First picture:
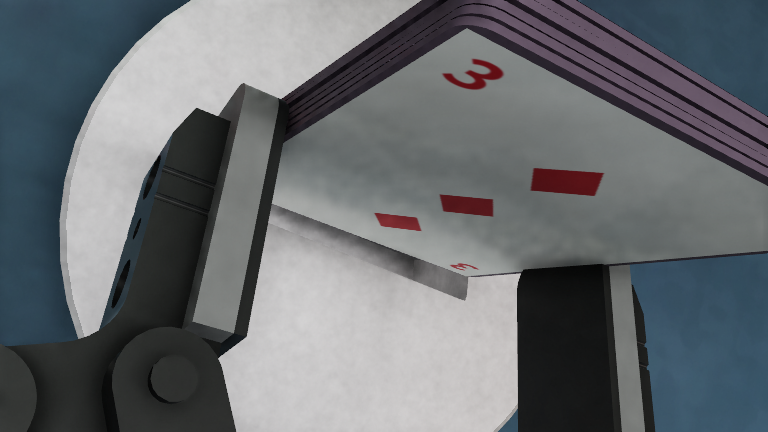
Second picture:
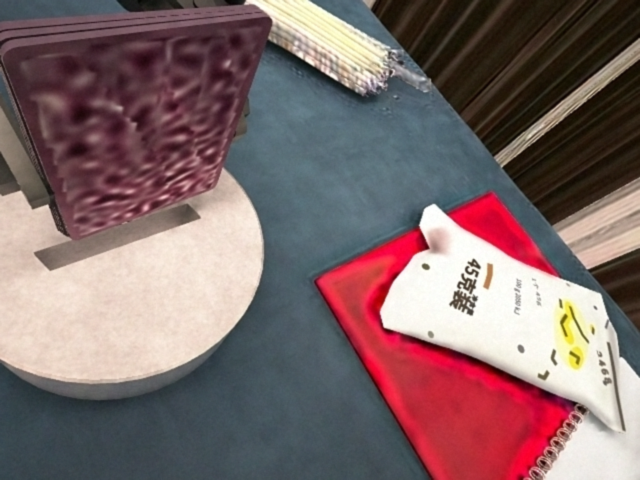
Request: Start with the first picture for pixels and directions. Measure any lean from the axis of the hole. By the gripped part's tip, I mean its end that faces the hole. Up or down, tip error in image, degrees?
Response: Down 3°
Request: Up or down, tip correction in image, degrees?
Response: Up 3°
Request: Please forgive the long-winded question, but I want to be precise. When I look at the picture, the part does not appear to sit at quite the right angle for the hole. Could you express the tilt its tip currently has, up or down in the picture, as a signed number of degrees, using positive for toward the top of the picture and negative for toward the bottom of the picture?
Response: -3°
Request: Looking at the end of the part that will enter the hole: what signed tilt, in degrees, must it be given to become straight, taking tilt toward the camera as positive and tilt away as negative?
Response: -4°
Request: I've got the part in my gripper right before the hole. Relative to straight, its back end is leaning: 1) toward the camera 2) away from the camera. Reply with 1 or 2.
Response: 2
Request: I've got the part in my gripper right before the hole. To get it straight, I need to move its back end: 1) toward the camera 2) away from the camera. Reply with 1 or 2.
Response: 1
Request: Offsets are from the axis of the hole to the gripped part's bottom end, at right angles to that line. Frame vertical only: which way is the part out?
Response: Toward the top
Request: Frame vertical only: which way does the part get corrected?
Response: Toward the bottom
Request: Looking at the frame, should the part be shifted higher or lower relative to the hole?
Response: Lower
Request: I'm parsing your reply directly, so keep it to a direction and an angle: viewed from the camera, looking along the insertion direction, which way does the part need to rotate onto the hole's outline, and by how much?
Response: clockwise 2°
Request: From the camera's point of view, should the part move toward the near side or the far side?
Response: Toward the far side.
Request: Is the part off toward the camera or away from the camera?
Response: toward the camera
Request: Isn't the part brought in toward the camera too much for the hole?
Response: Yes
